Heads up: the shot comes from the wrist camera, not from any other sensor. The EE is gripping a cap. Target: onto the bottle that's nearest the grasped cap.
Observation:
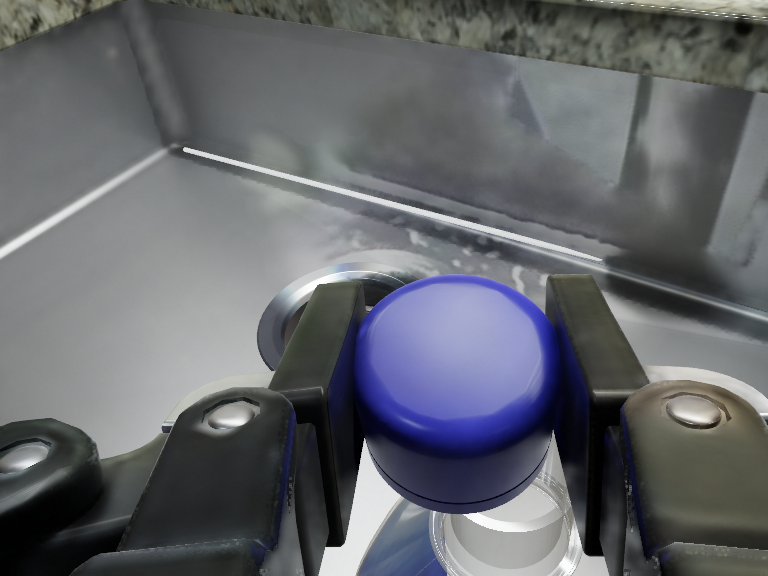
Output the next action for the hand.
Tilt the cap's rear end 7.8° further from the camera, pivoting on its bottom. Shift the cap 8.7 mm to the right and 2.7 mm further from the camera. Then slide it straight on.
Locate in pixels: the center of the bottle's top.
(508, 466)
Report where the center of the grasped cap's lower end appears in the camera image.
(456, 424)
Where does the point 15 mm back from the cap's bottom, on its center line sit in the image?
(454, 374)
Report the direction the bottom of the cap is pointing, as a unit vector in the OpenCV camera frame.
[0.10, 0.65, 0.75]
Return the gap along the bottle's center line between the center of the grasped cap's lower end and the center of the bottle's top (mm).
15.5 mm
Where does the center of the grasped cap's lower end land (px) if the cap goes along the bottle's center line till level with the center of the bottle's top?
(459, 477)
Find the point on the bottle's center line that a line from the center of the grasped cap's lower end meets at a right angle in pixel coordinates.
(510, 412)
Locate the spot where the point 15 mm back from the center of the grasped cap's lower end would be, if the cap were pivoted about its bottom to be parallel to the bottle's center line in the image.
(453, 363)
